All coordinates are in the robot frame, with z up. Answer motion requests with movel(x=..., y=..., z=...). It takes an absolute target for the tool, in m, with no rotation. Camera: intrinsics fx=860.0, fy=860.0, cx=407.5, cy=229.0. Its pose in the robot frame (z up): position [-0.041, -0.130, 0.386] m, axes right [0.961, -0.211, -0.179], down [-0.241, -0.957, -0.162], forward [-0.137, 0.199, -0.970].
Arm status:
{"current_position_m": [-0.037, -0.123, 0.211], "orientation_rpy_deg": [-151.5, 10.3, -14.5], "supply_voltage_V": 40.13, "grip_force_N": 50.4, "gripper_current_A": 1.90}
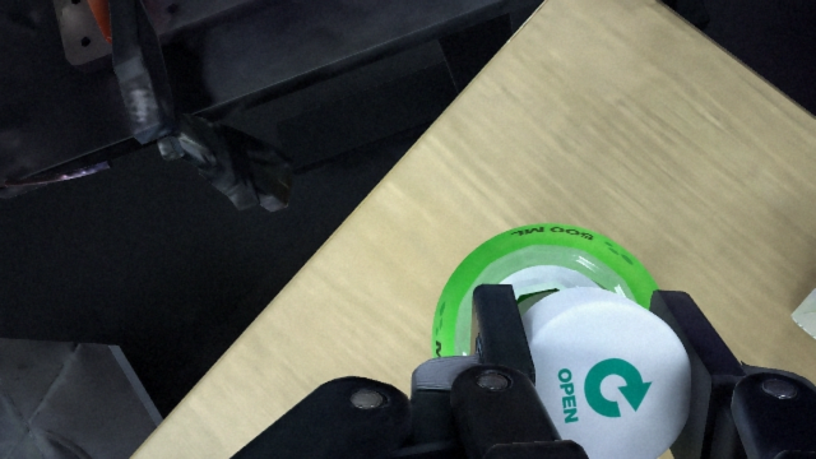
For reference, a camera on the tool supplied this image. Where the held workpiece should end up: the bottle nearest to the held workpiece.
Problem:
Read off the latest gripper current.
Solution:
1.90 A
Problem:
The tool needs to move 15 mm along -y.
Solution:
movel(x=-0.037, y=-0.138, z=0.211)
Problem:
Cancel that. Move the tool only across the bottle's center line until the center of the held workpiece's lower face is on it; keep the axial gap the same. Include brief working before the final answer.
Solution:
Now at [-0.037, -0.123, 0.211]
Move by [-0.005, 0.008, 0.000]
x: -0.037 - 0.005 = -0.042
y: -0.123 + 0.008 = -0.115
z: 0.211 + 0.000 = 0.211
So: movel(x=-0.042, y=-0.115, z=0.211)
